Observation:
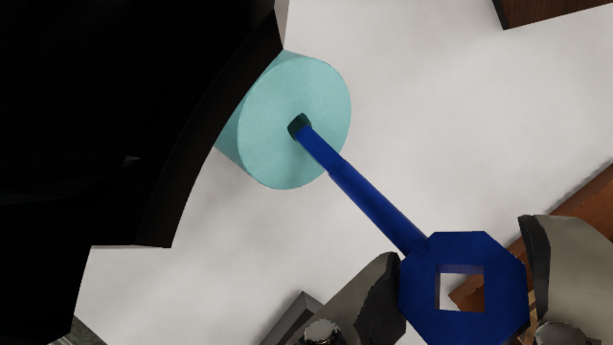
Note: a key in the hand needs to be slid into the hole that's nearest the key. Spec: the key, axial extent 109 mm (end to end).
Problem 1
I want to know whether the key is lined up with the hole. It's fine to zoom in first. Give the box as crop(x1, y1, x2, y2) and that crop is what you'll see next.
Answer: crop(260, 70, 360, 170)
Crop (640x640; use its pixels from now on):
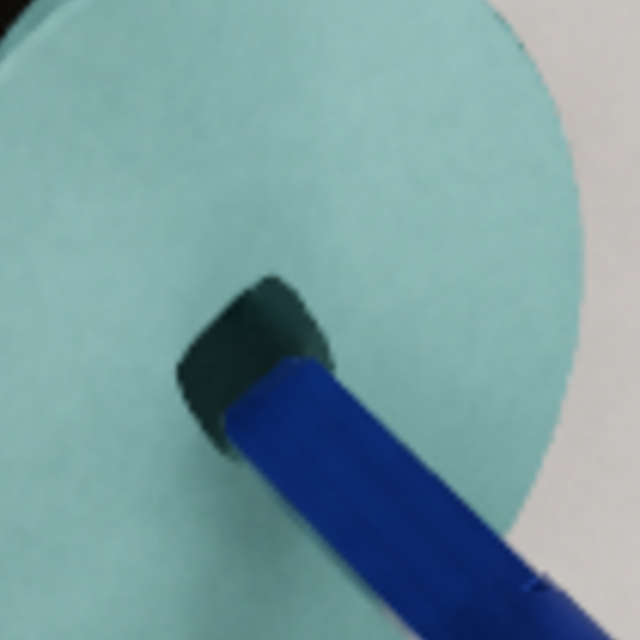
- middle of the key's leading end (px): (272, 409)
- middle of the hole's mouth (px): (256, 370)
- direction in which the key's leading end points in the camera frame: [-0.50, -0.55, 0.67]
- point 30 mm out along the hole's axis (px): (533, 516)
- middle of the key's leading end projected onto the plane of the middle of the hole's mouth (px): (246, 395)
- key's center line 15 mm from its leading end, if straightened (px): (404, 480)
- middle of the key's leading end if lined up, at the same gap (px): (282, 384)
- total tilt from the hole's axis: 12°
